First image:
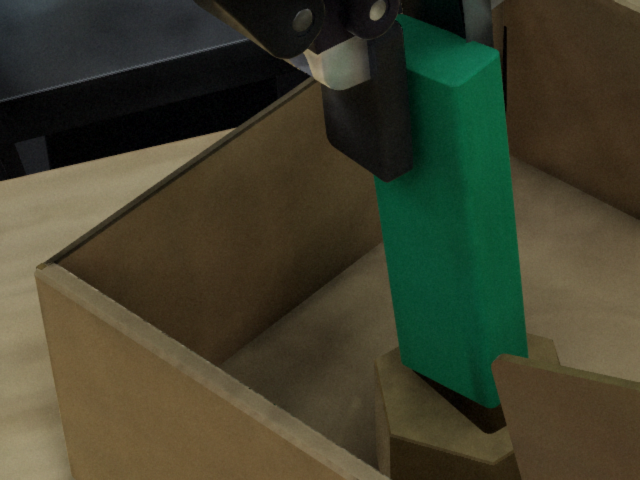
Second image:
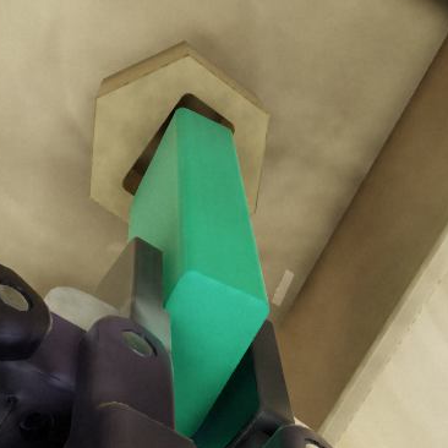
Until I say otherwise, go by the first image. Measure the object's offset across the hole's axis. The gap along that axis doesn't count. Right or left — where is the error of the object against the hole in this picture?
Left
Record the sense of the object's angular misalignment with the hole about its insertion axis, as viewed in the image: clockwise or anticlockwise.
anticlockwise
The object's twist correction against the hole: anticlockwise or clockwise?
The twist correction is clockwise.
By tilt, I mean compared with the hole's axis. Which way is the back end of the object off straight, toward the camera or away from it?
Away from the camera, by 2°.
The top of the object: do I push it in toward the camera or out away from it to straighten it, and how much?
In toward the camera, 2 degrees
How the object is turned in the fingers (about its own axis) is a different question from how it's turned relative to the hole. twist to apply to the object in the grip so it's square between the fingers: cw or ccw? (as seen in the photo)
cw
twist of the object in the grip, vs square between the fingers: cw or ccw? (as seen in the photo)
ccw
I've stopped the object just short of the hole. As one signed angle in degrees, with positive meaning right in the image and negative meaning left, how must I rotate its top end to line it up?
6°
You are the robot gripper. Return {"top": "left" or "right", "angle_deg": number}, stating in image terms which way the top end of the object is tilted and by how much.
{"top": "left", "angle_deg": 6}
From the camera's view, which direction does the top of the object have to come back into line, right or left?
Right
